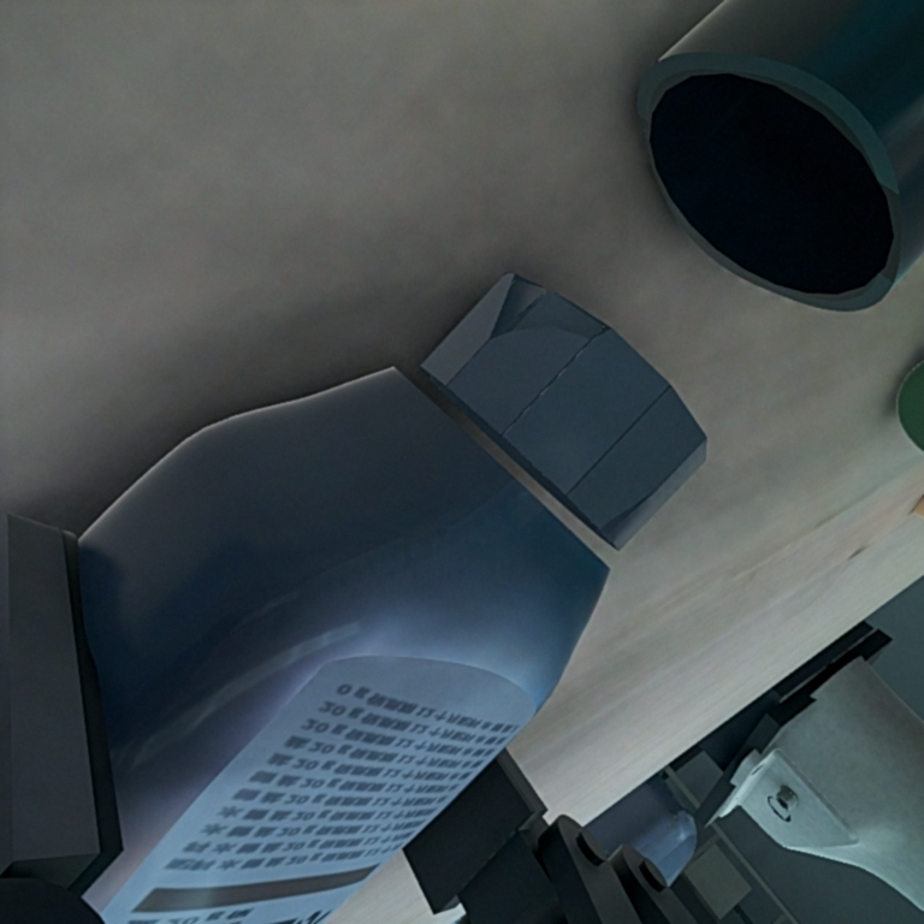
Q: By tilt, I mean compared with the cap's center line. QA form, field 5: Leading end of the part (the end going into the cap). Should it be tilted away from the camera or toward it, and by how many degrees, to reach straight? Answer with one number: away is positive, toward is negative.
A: -4°
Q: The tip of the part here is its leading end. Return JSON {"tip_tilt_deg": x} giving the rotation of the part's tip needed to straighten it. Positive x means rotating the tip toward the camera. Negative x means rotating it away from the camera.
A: {"tip_tilt_deg": 4}
